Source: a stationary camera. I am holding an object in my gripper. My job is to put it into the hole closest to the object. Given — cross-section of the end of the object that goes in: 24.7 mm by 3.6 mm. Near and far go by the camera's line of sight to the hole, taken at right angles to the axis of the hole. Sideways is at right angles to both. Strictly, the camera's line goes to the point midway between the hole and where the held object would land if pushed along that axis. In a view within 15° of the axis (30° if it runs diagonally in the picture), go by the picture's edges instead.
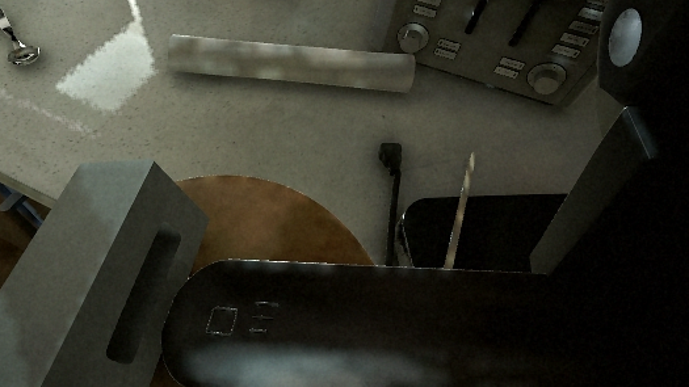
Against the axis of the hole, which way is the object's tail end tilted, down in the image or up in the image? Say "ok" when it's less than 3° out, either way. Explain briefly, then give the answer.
Leading end at (171, 315)
50 mm back along its center line: (409, 339)
If it were straight, that would be at (416, 347)
The difference has a component of 8.8 px up in the image
At about 6.98 px/mm, that's 8.8 / 6.98 = 1.3 mm
Its tail end leans asin(1.3 / 50) = 1° that way, so its leading end points down in the image
Final answer: ok
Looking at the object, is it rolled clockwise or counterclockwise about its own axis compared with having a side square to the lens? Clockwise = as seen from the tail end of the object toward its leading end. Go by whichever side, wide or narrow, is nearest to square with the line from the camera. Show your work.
Across its leading end, its midline runs from (160, 345) to (181, 287)
Square to the camera, that would run from (165, 346) to (177, 285)
So it's rolled about 14° clockwise
Final answer: Clockwise
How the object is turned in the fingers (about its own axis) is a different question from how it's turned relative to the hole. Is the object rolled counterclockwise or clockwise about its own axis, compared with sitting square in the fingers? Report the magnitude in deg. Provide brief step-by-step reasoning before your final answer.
Across its leading end, its midline runs from (160, 345) to (181, 287)
Square in the fingers, that would run from (160, 345) to (181, 287)
So it's rolled about 0°
Final answer: 0°
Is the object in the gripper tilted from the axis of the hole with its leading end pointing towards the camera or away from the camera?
Away
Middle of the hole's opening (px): (148, 287)
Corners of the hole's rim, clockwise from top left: (163, 218), (182, 235), (130, 367), (102, 356)
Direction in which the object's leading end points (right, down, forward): [-0.87, 0.13, 0.48]
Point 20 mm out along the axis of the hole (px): (225, 295)
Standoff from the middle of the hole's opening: 6.2 mm
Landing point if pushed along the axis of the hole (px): (148, 312)
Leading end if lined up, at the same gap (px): (170, 290)
